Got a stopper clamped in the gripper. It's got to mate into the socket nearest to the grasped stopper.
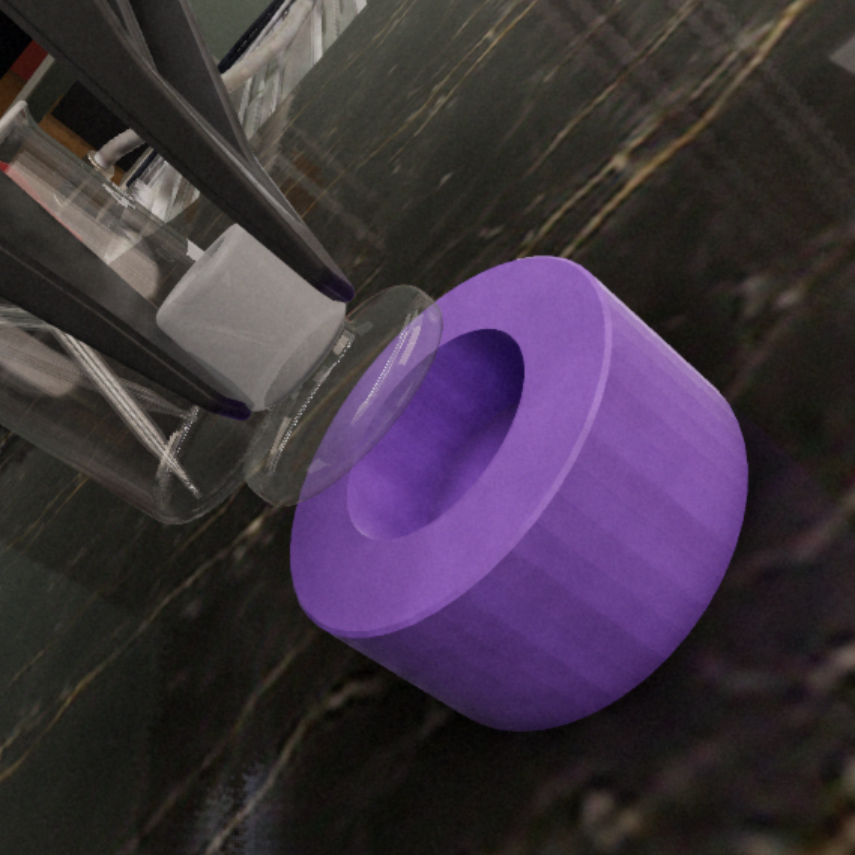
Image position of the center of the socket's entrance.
(430, 429)

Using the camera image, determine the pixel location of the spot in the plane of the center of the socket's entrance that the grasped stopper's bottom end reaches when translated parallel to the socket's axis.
(426, 457)

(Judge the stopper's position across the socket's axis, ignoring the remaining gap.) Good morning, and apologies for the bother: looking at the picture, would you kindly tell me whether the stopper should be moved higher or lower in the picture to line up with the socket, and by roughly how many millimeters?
Higher, by 3.7 mm

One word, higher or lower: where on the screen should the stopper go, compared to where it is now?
higher

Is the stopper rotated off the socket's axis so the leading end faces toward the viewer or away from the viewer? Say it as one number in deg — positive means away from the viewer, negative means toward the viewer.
-7

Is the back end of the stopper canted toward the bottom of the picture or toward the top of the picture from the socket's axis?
up

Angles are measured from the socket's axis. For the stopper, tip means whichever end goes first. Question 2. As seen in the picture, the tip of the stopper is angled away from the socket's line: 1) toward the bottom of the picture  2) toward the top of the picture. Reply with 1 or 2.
1

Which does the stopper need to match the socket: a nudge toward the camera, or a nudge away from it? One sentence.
It needs a nudge away from the camera.

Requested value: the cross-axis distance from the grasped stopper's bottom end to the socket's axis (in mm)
5.6 mm
